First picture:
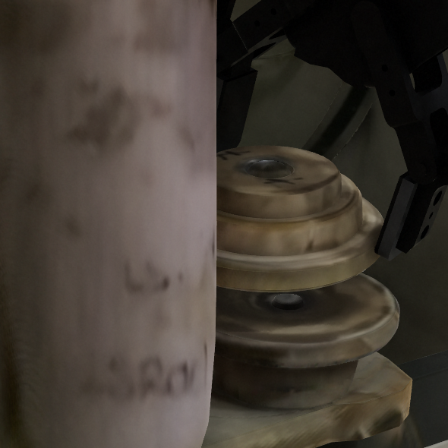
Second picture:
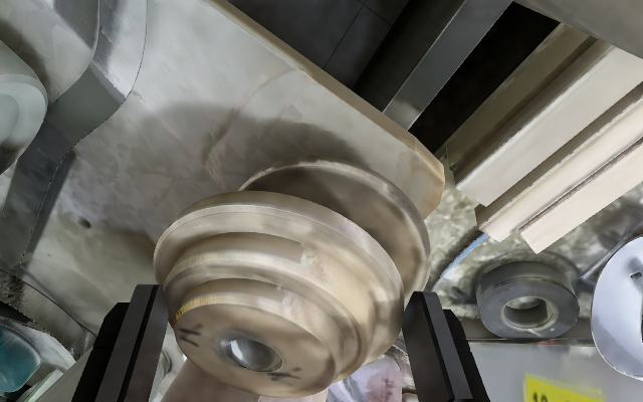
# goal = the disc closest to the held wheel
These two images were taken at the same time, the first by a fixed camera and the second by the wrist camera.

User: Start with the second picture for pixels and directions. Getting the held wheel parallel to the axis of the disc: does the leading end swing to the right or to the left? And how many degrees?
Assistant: 3° right
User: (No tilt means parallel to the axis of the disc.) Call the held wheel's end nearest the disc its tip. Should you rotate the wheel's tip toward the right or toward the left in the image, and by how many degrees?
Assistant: Toward the right, 3°
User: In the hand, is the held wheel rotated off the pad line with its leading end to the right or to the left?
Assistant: Right
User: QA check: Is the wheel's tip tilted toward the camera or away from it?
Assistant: The tip is tilted 6° toward the camera.
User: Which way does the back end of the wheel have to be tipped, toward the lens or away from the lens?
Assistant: Toward the lens
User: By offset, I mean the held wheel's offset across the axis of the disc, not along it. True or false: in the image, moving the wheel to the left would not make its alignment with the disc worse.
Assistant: False
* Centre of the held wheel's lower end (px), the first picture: [269, 240]
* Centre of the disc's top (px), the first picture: [288, 296]
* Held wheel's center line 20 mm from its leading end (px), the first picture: [270, 196]
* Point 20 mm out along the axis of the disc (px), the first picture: [290, 252]
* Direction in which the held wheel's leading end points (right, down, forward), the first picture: [-0.04, 0.88, 0.47]
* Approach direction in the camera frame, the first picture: [-0.06, 0.93, 0.37]
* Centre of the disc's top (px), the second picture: [320, 258]
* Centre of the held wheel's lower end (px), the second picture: [281, 285]
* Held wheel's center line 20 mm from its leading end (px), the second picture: [266, 328]
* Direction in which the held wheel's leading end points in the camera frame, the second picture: [0.19, -0.61, 0.77]
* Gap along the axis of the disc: 22.3 mm
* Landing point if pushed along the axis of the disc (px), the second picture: [296, 250]
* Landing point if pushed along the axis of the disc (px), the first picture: [267, 289]
